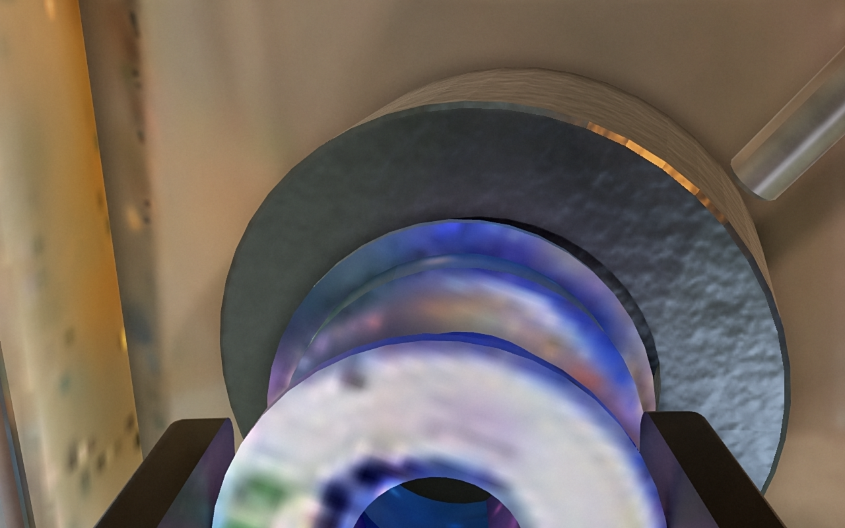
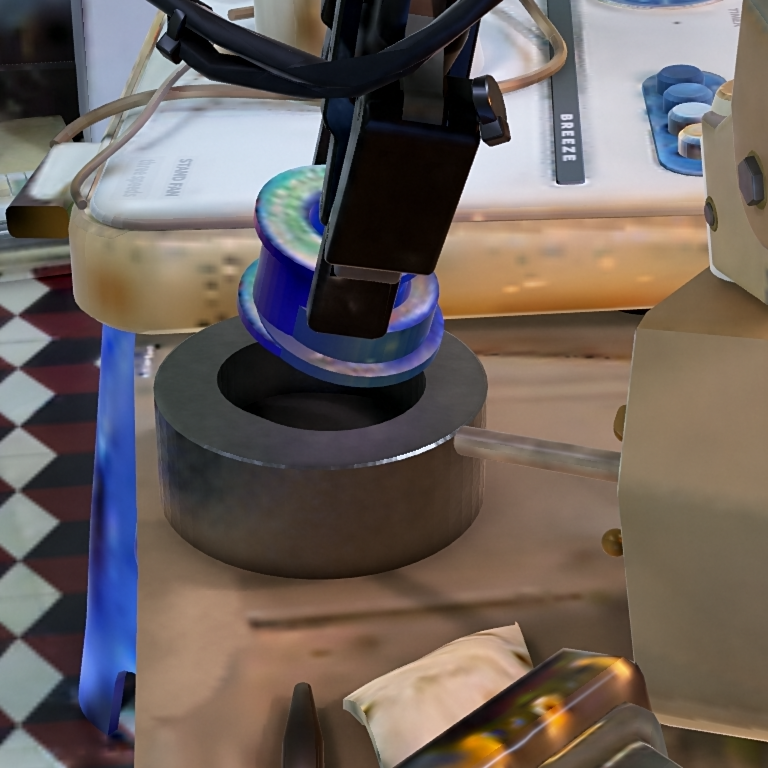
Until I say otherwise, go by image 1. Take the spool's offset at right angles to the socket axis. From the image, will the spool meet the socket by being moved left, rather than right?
No
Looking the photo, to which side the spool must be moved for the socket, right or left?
Right
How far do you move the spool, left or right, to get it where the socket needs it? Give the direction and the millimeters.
2 mm right
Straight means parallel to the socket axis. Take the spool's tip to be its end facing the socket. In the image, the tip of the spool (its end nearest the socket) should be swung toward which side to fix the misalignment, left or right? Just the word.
right
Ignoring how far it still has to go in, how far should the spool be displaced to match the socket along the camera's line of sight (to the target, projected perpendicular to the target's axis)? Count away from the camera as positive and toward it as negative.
+5 mm
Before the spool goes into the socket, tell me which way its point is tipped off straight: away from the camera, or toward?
Away
